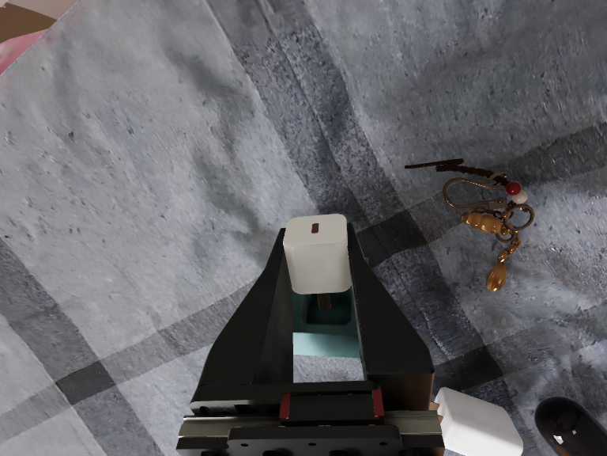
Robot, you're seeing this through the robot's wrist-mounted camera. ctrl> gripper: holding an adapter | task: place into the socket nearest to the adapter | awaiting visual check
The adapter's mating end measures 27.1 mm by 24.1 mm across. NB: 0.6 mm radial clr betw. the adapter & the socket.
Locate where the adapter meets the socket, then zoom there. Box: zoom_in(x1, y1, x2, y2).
zoom_in(230, 210, 430, 410)
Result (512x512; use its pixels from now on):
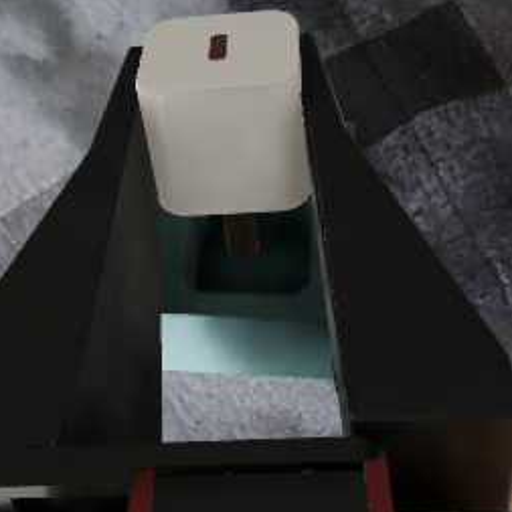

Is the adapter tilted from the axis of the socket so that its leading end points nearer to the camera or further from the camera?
Nearer

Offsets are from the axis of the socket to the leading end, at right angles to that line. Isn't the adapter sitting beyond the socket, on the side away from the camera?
No

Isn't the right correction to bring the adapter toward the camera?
No

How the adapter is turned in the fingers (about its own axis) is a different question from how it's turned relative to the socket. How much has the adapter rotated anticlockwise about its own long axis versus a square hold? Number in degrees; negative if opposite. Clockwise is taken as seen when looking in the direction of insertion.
-1

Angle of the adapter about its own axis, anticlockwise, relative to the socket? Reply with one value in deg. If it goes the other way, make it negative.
4

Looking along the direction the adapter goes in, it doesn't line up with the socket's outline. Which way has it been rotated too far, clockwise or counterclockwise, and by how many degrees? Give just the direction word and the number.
counterclockwise 4

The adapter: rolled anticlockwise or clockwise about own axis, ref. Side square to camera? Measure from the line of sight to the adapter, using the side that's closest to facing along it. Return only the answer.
Clockwise
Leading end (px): [244, 230]
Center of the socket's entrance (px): [248, 242]
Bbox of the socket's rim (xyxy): [179, 195, 312, 295]
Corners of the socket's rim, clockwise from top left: [193, 195], [312, 197], [309, 295], [179, 290]
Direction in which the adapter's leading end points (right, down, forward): [0.14, 0.85, 0.51]
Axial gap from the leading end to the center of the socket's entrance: 17.4 mm
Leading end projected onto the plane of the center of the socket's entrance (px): [252, 274]
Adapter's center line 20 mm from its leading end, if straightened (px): [234, 172]
